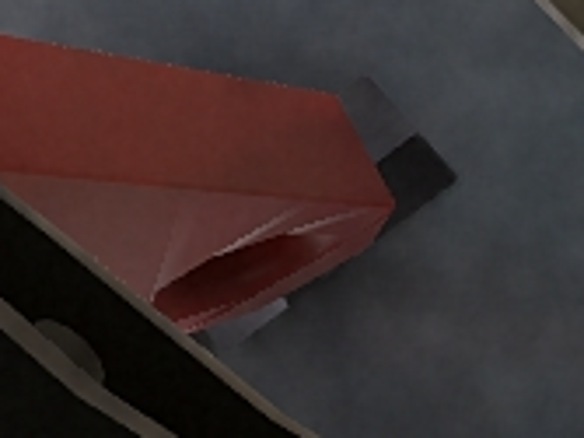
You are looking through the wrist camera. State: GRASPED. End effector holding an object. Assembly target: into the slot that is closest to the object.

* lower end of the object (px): (285, 225)
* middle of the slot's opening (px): (293, 216)
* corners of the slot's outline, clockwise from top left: (144, 249), (365, 72), (460, 178), (223, 354)
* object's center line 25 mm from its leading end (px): (66, 208)
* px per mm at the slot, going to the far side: 14.0
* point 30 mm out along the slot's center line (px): (139, 191)
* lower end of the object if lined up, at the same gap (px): (285, 214)
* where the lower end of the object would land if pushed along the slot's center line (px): (293, 226)

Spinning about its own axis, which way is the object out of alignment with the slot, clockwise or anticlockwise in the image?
It's out clockwise.

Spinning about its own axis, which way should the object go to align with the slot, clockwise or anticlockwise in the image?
It should go anticlockwise.

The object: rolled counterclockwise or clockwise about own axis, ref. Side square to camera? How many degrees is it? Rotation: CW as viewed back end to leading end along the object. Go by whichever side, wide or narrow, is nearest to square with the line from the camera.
counterclockwise, 33°

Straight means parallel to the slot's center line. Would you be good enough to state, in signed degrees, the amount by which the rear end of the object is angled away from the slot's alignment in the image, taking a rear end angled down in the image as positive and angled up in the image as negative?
+2°

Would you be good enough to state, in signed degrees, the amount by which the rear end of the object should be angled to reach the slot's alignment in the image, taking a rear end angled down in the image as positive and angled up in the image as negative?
-2°

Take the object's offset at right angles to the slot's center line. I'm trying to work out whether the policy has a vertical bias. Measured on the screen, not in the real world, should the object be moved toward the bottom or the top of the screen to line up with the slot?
Top

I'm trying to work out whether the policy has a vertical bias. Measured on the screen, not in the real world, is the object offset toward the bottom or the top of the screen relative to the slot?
Bottom

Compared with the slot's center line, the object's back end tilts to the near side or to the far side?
far side

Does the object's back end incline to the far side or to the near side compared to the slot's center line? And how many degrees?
far side, 14°

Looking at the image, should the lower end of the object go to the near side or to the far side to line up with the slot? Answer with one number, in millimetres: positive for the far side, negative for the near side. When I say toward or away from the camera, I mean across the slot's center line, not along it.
0.1
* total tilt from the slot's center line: 14°
